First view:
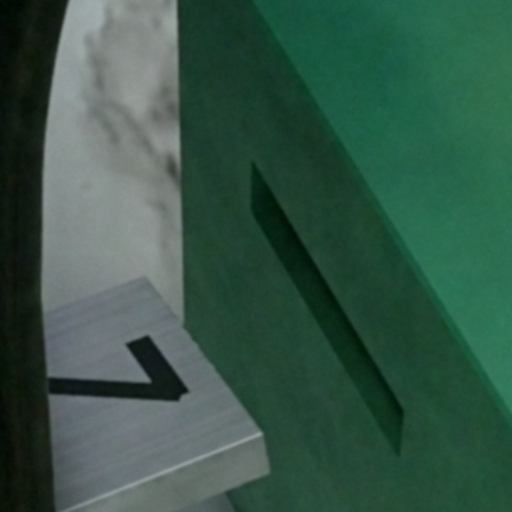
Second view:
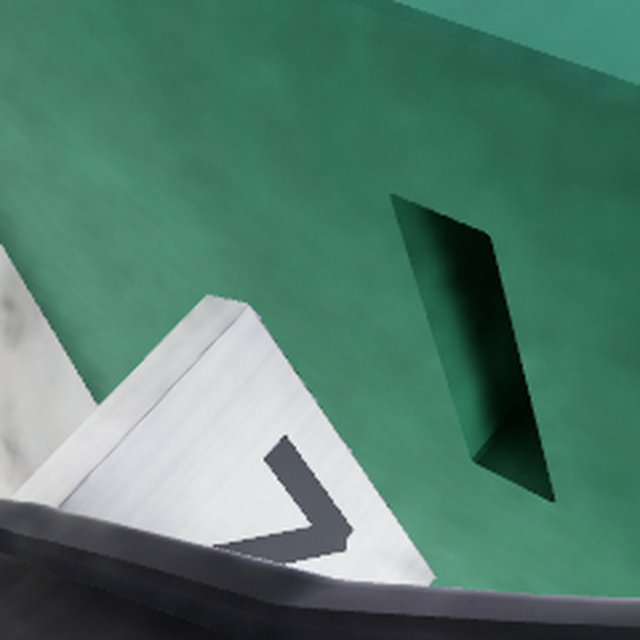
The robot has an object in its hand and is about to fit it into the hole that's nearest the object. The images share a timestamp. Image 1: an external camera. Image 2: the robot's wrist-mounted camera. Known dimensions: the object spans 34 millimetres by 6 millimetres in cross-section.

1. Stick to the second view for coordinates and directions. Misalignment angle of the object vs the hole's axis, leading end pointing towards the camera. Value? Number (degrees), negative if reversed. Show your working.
Leading end at [328, 442]
10 mm back along its center line: [253, 526]
If it were straight, that would be at [254, 527]
The difference has a component of 0.0 px towards the camera
At about 3.25 px/mm, that's 0.0 / 3.25 = 0.0 mm
Its tail end leans asin(0.0 / 10) = 0° that way
Answer: 0
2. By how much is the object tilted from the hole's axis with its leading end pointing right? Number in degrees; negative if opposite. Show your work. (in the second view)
Leading end at [328, 442]
10 mm back along its center line: [253, 526]
If it were straight, that would be at [254, 527]
The difference has a component of 1.5 px left
At about 11.98 px/mm, that's 1.5 / 11.98 = 0.1 mm
Its tail end leans asin(0.1 / 10) = 1° that way, so its leading end points right
Answer: 1
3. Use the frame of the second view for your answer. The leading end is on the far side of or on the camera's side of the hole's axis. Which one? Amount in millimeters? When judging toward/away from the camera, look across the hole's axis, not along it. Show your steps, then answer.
The second view: leading end at [328, 442], hole at [479, 362]
The first view: leading end at [206, 370], hole at [324, 307]
Let g be the gap along the axis, d the offset away from the second view's camera, and s the offset to the right in the second view
s ≈ -5.4 mm
In the second view it looks 13.5 mm out along the axis: 0.91 g + 0.42 d + 0.01 s = 13.5
In the first view it looks 1.9 mm across the axis (down is positive): 1.0 d + 0.02 s = 1.9
Solving: g = 14.0 mm, d = 2.0 mm
Answer: far side, 2.0 mm
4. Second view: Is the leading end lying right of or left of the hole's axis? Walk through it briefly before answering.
Leading end at [328, 442], hole at [479, 362]
Gap along the axis ≈ 14.0 mm
Pushed straight in, it lands at [426, 329]
Its miss has a component of 62.0 px left
Scale that way ≈ 11.39 px/mm
Offset = 62.0 / 11.39 = 5.4 mm
Answer: left
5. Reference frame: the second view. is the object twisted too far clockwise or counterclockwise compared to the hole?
counterclockwise
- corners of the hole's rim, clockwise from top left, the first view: [251, 158], [404, 410], [399, 460], [250, 211]
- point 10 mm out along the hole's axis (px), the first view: [243, 338]
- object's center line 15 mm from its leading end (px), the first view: [81, 418]
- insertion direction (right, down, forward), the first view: [0.85, -0.35, 0.38]
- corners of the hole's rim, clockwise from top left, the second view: [388, 191], [490, 234], [556, 505], [471, 461]
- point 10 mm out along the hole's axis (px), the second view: [411, 443]
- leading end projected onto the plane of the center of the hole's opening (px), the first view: [318, 327]
